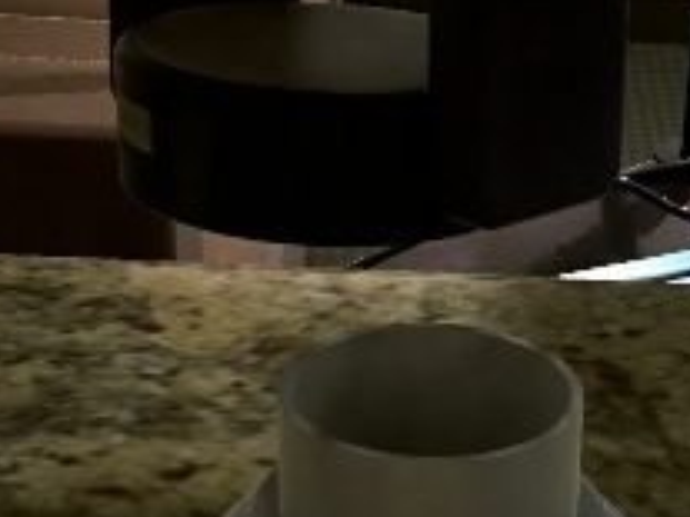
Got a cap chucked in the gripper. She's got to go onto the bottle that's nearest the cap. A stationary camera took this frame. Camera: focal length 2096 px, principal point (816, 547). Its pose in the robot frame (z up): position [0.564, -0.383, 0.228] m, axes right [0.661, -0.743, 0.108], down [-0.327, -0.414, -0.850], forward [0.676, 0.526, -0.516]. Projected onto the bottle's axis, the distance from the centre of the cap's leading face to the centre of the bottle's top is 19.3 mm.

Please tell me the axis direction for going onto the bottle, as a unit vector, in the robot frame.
[0.00, 0.00, -1.00]

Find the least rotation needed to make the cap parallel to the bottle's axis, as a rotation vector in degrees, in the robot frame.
[4, -4, 0]

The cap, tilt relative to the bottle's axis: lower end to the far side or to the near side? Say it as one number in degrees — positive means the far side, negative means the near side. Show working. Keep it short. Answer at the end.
If it were straight, the cap would be seen about 68° from end-on
It's seen about 73° from end-on
Its rear end leans 73 - 68 = 5° to the far side, so its lower end points to the near side
So: -5

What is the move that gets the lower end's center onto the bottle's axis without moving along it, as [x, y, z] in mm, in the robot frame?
[3.9, -12.1, 0.0]

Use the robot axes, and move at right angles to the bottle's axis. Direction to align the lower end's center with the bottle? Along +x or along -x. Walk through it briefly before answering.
Move right ≈ 10.5 mm, along [0.78, -0.62, 0.00]
Move to the far side ≈ -7.1 mm, along [0.62, 0.78, 0.00]
x: 10.5 × 0.78 + -7.1 × 0.62 = 3.8 mm
So: +x

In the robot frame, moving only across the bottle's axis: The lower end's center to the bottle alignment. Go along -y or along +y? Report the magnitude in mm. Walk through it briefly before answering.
Move right ≈ 10.5 mm, along [0.78, -0.62, 0.00]
Move to the far side ≈ -7.1 mm, along [0.62, 0.78, 0.00]
y: 10.5 × -0.62 + -7.1 × 0.78 = -12.0 mm
So: -y, 12.0 mm

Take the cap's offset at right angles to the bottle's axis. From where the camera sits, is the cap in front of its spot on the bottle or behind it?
behind
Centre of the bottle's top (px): (431, 388)
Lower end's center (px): (327, 185)
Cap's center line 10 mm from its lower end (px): (327, 88)
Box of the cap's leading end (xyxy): [120, 130, 525, 249]
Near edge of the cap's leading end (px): (322, 249)
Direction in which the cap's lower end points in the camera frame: [-0.10, 0.89, 0.44]
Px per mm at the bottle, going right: 9.7
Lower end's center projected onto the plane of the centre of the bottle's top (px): (329, 355)
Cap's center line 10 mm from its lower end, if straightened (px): (325, 90)
